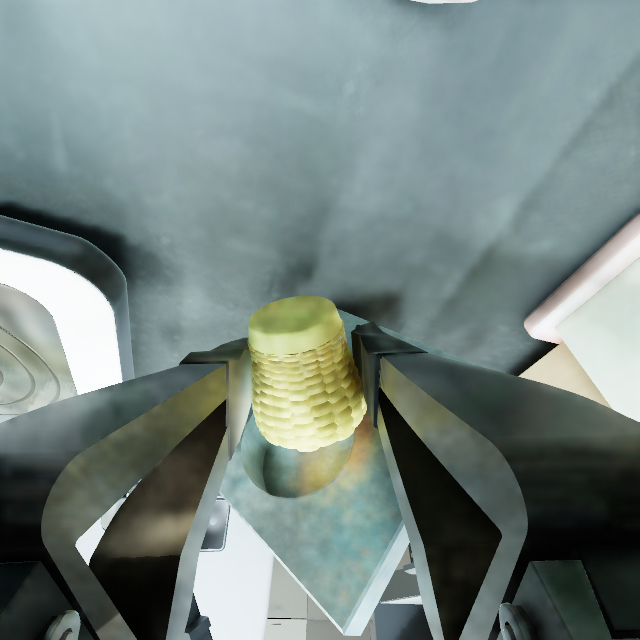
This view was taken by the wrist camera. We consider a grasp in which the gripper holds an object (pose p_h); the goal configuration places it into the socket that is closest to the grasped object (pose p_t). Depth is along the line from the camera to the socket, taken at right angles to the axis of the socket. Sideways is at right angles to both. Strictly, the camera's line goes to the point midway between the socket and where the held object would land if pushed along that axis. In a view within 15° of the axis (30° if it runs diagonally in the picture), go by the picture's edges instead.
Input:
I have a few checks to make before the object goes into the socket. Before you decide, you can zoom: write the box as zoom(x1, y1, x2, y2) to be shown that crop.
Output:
zoom(200, 230, 540, 570)
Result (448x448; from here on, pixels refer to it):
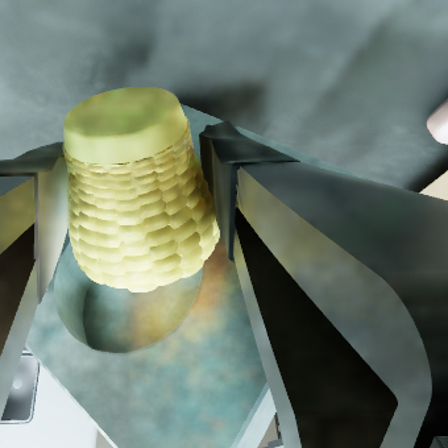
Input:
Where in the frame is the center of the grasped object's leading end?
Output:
(147, 235)
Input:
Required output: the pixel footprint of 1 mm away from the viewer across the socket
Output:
3.4
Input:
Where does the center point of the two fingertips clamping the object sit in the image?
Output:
(140, 149)
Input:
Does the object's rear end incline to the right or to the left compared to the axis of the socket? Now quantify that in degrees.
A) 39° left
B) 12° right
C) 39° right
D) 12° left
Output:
B
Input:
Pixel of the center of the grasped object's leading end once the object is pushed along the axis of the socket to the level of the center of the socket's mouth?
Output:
(152, 246)
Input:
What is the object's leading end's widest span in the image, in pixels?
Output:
146 px
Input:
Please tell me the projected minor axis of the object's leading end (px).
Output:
100 px
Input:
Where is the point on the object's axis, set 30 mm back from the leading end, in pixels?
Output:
(126, 136)
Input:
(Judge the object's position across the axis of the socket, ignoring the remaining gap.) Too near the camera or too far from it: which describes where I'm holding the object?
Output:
Too far from it.
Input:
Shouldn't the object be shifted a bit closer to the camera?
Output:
Yes
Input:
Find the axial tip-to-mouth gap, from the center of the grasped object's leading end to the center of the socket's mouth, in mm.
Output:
6.1 mm
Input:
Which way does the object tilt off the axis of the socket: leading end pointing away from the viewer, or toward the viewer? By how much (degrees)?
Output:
Toward, 15°
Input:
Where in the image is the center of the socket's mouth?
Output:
(126, 269)
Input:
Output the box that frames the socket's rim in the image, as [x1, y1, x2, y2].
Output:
[54, 204, 202, 352]
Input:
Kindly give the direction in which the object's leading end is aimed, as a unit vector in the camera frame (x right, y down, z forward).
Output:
[0.15, 0.89, 0.44]
